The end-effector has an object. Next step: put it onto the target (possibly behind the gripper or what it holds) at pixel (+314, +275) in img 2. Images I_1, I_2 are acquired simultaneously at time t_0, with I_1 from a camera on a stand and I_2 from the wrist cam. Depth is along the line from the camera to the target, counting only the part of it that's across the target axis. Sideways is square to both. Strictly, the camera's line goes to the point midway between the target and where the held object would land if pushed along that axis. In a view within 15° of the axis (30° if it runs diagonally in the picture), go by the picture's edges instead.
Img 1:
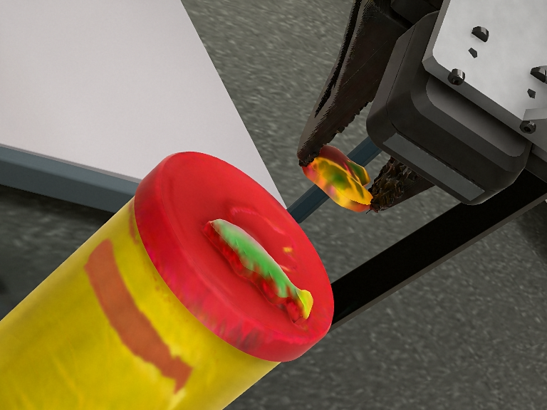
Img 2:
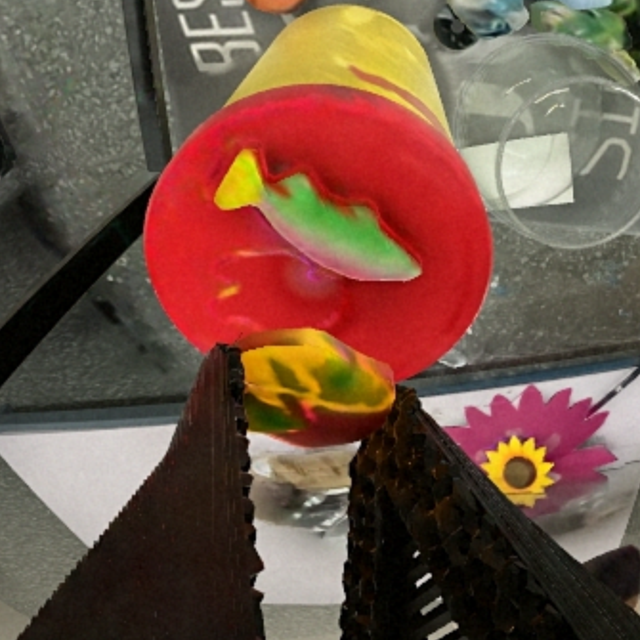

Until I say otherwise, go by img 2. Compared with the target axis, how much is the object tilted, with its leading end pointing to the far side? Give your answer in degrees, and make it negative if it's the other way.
0

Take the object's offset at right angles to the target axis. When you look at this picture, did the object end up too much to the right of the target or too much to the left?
right

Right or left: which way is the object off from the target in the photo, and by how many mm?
Right, 1 mm

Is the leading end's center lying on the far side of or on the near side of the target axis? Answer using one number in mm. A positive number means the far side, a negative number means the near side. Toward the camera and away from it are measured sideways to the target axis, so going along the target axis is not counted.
-8

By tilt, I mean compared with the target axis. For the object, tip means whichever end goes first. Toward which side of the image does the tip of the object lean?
Left

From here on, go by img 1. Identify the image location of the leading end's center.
(334, 181)

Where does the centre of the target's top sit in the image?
(249, 242)

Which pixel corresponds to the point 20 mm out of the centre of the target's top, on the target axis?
(286, 209)

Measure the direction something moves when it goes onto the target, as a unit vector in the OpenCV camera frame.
[-0.67, 0.61, 0.42]

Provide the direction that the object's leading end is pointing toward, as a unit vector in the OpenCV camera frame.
[-0.62, 0.63, 0.46]

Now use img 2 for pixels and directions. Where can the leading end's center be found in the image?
(303, 383)

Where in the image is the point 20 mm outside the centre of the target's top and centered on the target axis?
(306, 328)

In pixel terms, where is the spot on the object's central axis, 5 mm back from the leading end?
(302, 404)

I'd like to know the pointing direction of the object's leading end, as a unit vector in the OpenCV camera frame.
[0.05, -0.63, 0.78]

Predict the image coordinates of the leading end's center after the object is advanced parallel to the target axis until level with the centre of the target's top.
(321, 249)

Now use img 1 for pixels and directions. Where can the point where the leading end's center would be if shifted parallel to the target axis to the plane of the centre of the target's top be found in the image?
(250, 255)
